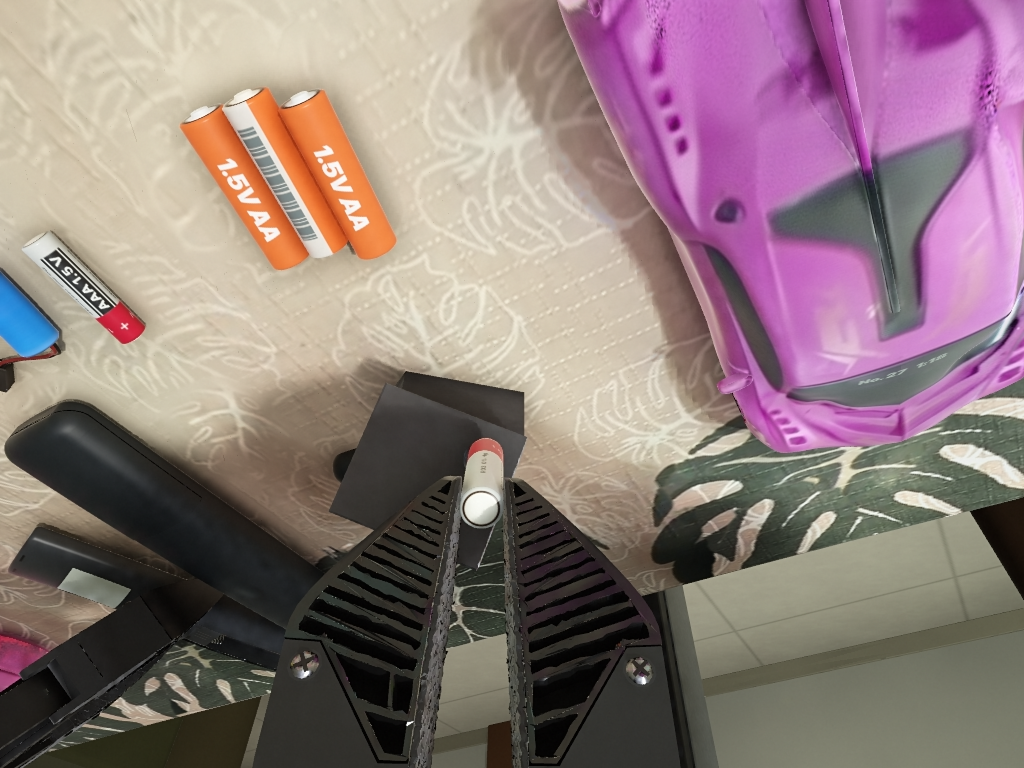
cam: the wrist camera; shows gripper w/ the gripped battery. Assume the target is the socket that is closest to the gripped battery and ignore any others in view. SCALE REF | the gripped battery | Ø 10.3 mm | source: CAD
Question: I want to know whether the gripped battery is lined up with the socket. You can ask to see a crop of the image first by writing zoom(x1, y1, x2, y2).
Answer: zoom(420, 400, 560, 540)
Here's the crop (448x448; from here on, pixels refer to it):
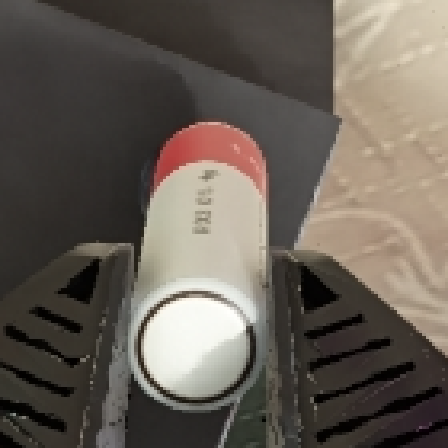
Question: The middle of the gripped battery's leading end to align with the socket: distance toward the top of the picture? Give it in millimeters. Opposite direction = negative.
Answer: 0
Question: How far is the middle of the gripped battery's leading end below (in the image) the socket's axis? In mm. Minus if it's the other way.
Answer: 0
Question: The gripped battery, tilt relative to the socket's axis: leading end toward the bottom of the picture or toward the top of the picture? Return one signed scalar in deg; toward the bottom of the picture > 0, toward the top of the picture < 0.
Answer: -23
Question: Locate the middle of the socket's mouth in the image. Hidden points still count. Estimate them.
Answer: (197, 190)
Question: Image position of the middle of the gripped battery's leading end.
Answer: (211, 170)
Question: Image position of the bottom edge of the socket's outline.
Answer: (196, 250)
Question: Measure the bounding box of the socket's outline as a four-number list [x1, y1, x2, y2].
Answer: [138, 131, 256, 249]
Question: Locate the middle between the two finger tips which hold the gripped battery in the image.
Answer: (201, 273)
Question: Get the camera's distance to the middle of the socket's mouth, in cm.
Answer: 20.6 cm
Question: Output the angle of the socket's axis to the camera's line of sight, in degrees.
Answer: 6
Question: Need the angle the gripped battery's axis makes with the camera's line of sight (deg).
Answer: 17
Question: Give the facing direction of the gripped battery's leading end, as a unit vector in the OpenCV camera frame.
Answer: [-0.01, -0.18, 0.98]
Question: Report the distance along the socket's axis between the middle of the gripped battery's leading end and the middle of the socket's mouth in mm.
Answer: Hard to tell when looking along the axis: about 8 to 30 mm. A side view would help.
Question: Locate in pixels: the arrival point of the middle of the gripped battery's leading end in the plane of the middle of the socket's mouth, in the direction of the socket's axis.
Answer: (215, 187)
